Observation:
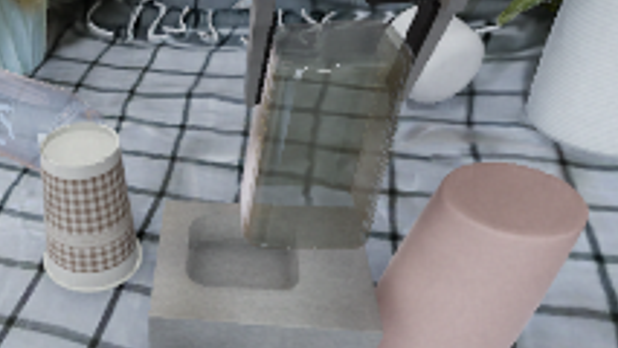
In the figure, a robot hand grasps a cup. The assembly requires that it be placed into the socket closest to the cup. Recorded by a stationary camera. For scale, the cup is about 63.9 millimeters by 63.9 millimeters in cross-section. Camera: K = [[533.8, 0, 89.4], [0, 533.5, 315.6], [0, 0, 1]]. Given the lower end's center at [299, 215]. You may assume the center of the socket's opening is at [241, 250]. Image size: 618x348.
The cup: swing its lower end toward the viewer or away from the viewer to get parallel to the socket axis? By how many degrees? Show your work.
If it were straight, the cup would be seen about 52° from end-on
It's seen about 57° from end-on
Its tail end leans 57 - 52 = 5° away from the viewer, so its lower end points toward the viewer
Answer: 5 degrees away

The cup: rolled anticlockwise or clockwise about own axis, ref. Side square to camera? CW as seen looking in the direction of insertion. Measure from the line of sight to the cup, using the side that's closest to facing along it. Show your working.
Across its lower end, its midline runs from [240, 214] to [360, 215]
Square to the camera, that would run from [241, 208] to [361, 222]
So it's rolled about 12° anticlockwise
Answer: anticlockwise

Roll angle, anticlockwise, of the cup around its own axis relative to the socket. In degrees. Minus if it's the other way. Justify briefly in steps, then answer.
Across its lower end, its midline runs from [240, 214] to [360, 215]
Matched to the socket, that would run from [240, 213] to [361, 216]
So it's rolled about 1° anticlockwise
Answer: 1

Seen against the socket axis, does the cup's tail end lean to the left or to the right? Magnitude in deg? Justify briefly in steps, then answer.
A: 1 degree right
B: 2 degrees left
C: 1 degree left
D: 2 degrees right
Lower end at [299, 215]
50 mm back along its center line: [317, 129]
If it were straight, that would be at [320, 134]
The difference has a component of 3.7 px to the left
At about 2.16 px/mm, that's 3.7 / 2.16 = 1.7 mm
Its tail end leans asin(1.7 / 50) = 2° that way, so its lower end points to the right
Answer: B

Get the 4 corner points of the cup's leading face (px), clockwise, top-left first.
[239, 185], [350, 185], [372, 251], [243, 248]

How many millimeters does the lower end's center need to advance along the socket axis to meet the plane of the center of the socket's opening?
29.1 mm

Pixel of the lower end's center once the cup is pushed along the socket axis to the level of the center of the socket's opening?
[289, 253]

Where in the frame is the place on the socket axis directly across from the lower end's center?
[247, 212]
